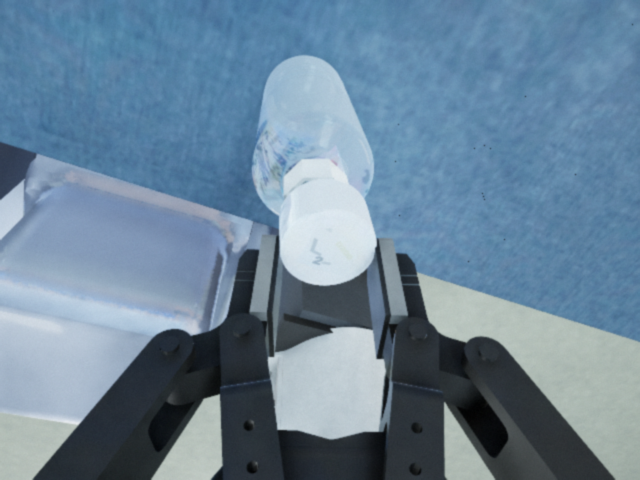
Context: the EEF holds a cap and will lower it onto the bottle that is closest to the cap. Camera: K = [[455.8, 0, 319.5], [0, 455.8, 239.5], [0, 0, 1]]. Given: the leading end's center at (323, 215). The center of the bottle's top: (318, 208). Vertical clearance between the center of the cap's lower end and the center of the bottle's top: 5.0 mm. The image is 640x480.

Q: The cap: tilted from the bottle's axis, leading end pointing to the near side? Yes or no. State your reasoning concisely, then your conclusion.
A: Leading end at (323, 215)
20 mm back along its center line: (328, 249)
If it were straight, that would be at (326, 245)
The difference has a component of 4.7 px to the far side
At about 2.45 px/mm, that's 4.7 / 2.45 = 1.9 mm
Its tail end leans asin(1.9 / 20) = 5° that way, so its leading end points to the near side
So: Yes

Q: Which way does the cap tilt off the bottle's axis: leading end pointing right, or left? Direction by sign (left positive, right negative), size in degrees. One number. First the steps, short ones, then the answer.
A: Leading end at (323, 215)
20 mm back along its center line: (328, 249)
If it were straight, that would be at (326, 245)
The difference has a component of 1.0 px right
At about 2.96 px/mm, that's 1.0 / 2.96 = 0.3 mm
Its tail end leans asin(0.3 / 20) = 1° that way, so its leading end points left
So: 1
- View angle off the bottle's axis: 29°
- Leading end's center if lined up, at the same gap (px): (318, 214)
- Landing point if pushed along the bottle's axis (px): (322, 208)
